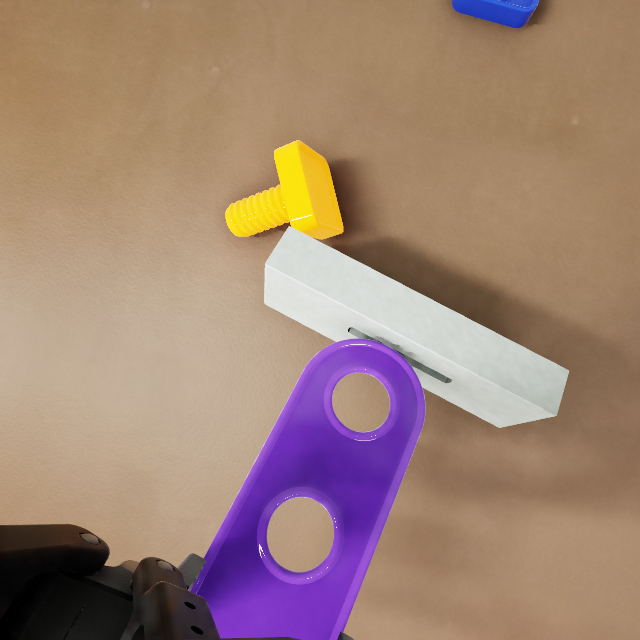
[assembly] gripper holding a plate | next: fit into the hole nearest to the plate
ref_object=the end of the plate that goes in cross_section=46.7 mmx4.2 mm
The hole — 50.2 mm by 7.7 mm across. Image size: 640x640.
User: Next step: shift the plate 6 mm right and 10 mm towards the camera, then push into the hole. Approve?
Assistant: Not yet. That move goes the wrong way. Move the plate 6 mm right and 10 mm away from the camera. Then guide it straight in.

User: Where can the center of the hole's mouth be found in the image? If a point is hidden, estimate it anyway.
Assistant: (398, 355)

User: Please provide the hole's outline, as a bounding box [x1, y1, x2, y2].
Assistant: [346, 325, 454, 384]

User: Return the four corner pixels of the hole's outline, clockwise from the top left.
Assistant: (349, 325), (454, 380), (446, 384), (346, 331)

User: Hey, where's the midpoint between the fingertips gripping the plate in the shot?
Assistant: (257, 623)

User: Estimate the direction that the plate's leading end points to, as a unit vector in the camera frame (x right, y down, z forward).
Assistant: [0.45, -0.81, 0.37]

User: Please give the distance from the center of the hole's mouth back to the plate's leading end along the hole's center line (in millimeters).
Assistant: 3 mm

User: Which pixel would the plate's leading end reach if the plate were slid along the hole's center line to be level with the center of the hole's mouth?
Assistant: (389, 341)
